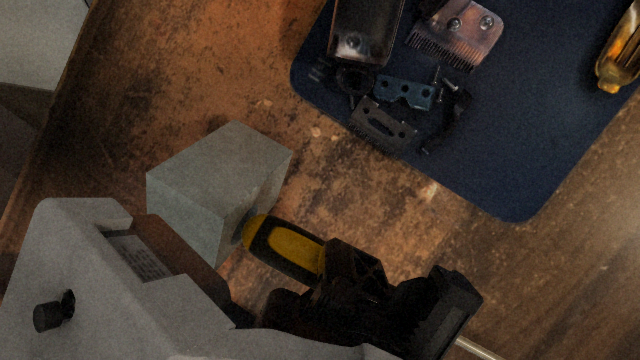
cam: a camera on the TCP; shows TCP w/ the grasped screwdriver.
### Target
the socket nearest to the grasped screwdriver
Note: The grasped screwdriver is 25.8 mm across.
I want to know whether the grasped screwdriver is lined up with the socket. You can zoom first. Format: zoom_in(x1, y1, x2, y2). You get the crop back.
zoom_in(190, 160, 330, 300)
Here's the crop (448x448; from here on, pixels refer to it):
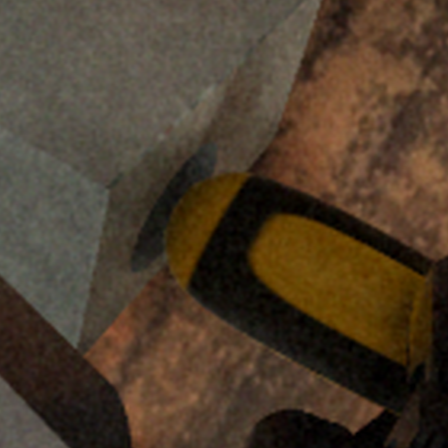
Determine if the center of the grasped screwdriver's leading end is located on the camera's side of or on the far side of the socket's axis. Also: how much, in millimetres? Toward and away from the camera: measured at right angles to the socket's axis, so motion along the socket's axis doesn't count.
Unclear from this view: somewhere between 18.0 mm to the camera's side and 7.0 mm to the camera's side. I'd look again from closer, or from another side.
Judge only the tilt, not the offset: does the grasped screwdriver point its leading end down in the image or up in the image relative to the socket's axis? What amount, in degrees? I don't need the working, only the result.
2 degrees down
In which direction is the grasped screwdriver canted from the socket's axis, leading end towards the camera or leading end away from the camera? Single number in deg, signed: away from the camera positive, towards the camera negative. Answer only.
-4
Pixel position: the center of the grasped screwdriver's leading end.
x=174, y=207
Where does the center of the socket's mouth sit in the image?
x=175, y=206
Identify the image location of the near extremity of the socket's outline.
x=159, y=197
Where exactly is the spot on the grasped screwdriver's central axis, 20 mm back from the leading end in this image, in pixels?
x=278, y=263
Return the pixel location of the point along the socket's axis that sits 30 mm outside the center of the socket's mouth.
x=320, y=292
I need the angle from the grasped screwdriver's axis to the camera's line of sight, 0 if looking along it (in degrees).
80
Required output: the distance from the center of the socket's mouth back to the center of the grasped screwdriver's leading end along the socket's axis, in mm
2.3
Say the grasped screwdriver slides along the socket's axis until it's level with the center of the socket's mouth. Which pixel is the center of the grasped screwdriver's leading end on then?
x=163, y=200
